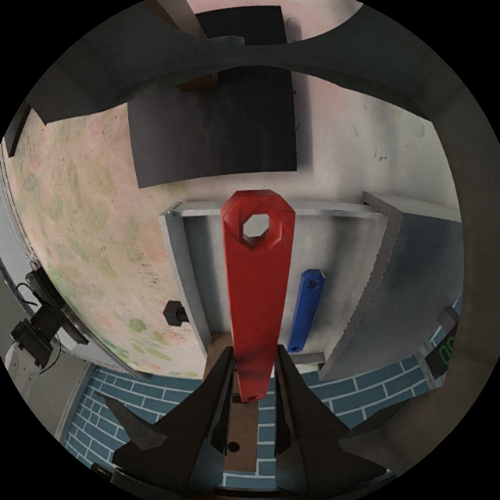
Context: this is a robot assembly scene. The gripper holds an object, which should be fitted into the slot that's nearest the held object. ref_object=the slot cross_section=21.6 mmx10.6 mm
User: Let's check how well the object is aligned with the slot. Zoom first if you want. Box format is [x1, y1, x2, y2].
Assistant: [190, 340, 300, 450]
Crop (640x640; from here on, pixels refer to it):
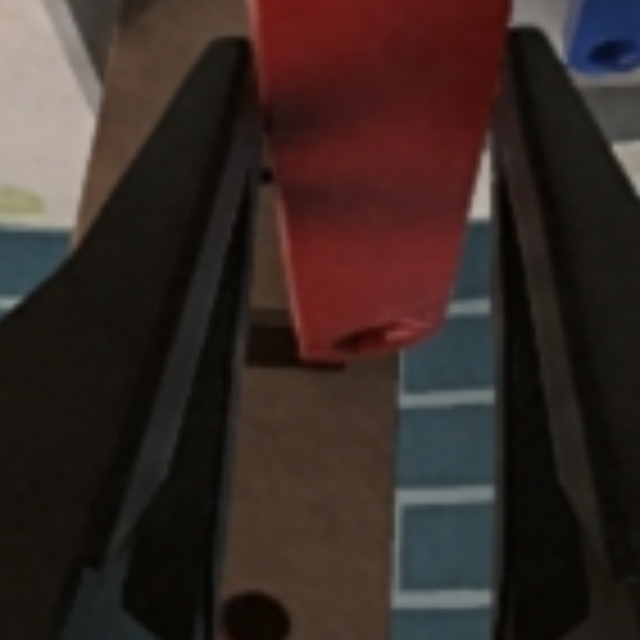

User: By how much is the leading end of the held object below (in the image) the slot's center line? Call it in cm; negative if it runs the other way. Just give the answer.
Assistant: 0.1

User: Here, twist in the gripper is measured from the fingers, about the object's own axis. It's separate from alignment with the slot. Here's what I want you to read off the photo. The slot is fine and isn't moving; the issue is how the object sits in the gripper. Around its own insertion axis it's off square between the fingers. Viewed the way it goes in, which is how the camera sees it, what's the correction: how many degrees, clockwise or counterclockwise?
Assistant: 15 degrees clockwise

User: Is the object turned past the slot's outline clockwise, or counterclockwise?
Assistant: counterclockwise

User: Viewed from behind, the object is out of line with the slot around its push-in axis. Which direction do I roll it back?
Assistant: Clockwise

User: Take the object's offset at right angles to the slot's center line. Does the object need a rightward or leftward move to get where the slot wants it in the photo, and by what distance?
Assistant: Leftward, 14 mm

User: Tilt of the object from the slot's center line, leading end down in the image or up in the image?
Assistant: down

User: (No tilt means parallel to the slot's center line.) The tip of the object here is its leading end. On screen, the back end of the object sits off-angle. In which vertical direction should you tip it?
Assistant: Down

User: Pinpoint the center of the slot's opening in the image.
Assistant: [275, 338]

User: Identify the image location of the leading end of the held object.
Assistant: [366, 329]

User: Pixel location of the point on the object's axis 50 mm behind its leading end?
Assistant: [370, 205]

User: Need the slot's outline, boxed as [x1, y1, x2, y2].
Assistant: [203, 303, 347, 371]

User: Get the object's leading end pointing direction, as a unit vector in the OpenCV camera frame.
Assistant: [0.00, 0.88, 0.47]

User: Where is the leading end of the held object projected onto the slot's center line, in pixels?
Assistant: [270, 320]

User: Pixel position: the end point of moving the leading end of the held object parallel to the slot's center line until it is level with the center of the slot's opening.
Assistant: [367, 346]
